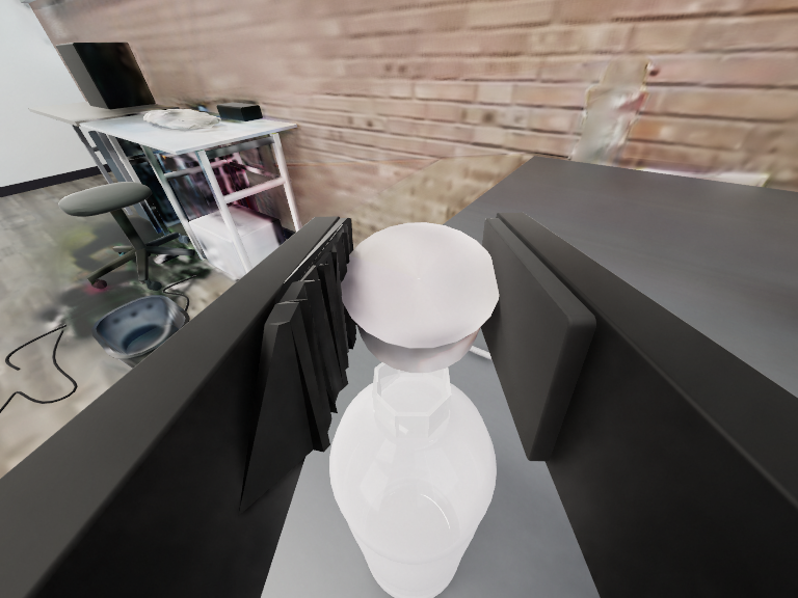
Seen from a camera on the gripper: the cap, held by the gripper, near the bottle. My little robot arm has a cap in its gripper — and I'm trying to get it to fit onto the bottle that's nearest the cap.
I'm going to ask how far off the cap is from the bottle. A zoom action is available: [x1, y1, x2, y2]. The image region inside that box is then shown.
[290, 210, 550, 470]
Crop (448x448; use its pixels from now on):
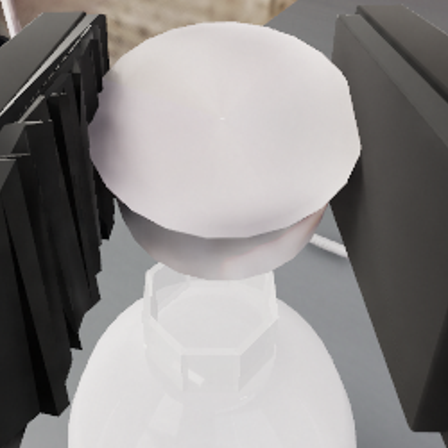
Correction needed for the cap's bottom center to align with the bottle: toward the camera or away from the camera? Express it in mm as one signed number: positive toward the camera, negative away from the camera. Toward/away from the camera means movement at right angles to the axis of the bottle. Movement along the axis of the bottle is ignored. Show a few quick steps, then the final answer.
Bottom at [220, 182], bottle at [209, 293]
Gap along the axis ≈ 28.3 mm
Pushed straight on, it lands at [219, 292]
Its miss has a component of 1.6 px away from the camera
Scale that way ≈ 4.52 px/mm
Offset = 1.6 / 4.52 = 0.4 mm
Final answer: 0.4
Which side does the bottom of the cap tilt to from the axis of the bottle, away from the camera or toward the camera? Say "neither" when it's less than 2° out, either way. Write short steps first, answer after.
If it were straight, the cap would be seen about 47° from end-on
It's seen about 32° from end-on
Its top leans 47 - 32 = 15° toward the camera, so its bottom points away from the camera
Final answer: Away
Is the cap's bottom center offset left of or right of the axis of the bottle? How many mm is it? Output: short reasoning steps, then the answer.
Bottom at [220, 182], bottle at [209, 293]
Gap along the axis ≈ 28.3 mm
Pushed straight on, it lands at [219, 292]
Its miss has a component of 9.6 px right
Scale that way ≈ 5.35 px/mm
Offset = 9.6 / 5.35 = 1.8 mm
Final answer: Right, 1.8 mm
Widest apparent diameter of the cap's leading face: 209 px
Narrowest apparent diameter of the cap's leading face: 177 px
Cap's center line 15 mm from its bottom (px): [222, 121]
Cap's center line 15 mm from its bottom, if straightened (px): [222, 100]
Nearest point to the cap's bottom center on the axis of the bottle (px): [209, 183]
